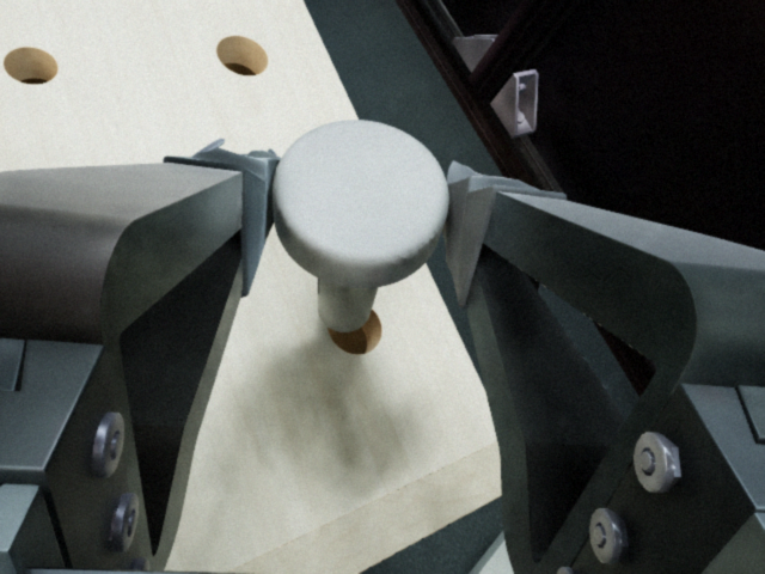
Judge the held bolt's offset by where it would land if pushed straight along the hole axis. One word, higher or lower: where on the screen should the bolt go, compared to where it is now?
lower
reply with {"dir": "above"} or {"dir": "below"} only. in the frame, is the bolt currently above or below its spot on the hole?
{"dir": "above"}
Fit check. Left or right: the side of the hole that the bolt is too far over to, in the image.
Left
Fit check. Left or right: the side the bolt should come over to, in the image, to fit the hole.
Right
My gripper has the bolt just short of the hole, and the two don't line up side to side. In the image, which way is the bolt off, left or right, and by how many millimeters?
Left, 4 mm
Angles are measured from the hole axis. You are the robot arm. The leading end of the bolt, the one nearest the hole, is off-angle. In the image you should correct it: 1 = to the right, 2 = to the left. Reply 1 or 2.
2
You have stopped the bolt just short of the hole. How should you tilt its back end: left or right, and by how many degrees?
Right, 14°
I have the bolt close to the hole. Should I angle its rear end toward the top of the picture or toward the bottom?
Bottom
